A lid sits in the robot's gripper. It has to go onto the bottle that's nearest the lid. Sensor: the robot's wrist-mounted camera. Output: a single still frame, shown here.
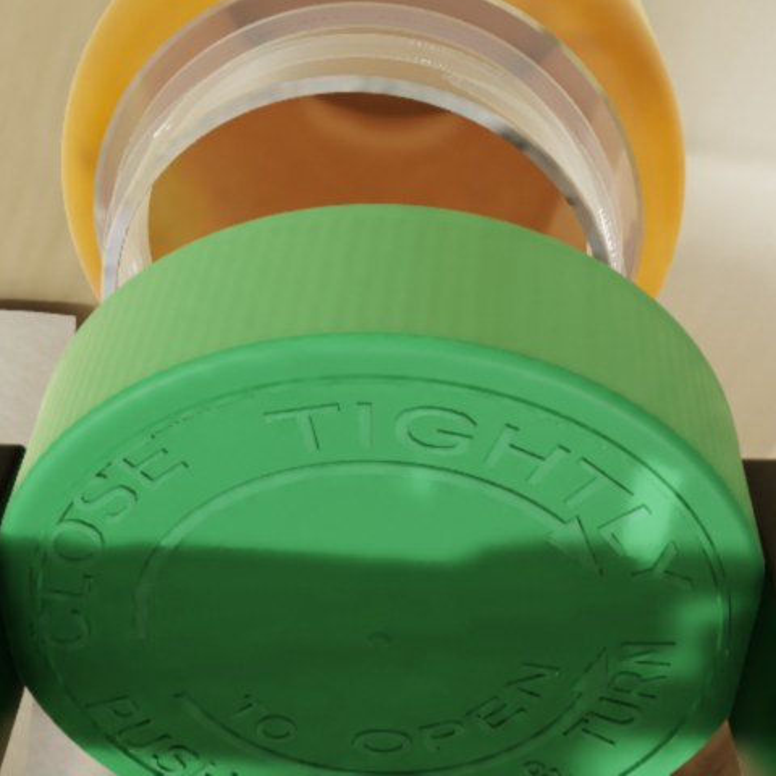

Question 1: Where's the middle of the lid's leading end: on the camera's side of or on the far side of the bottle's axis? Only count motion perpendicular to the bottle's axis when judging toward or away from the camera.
Far side
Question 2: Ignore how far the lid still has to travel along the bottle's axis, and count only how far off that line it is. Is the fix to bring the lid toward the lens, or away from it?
Toward the lens, 2 mm.
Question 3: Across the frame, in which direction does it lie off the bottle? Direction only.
right
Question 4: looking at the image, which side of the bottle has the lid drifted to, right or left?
right
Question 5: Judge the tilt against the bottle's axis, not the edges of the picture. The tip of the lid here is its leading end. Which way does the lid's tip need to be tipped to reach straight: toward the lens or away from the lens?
Away from the lens, by 8°.
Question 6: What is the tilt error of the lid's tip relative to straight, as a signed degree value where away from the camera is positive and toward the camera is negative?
-8°
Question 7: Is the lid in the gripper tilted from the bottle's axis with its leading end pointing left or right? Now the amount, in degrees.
1 degree left
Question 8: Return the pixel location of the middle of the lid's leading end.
[386, 494]
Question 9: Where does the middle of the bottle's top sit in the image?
[357, 318]
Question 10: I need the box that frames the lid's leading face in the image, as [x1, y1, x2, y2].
[36, 204, 738, 711]
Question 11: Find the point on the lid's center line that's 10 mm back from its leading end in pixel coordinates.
[381, 570]
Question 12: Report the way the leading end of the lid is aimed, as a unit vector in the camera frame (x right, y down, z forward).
[0.03, -0.58, 0.81]
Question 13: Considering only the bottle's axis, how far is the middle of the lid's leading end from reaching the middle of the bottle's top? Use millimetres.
30 mm
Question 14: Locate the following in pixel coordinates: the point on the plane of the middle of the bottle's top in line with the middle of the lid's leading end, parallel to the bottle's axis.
[398, 340]
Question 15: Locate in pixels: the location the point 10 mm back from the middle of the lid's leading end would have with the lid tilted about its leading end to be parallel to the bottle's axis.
[380, 560]
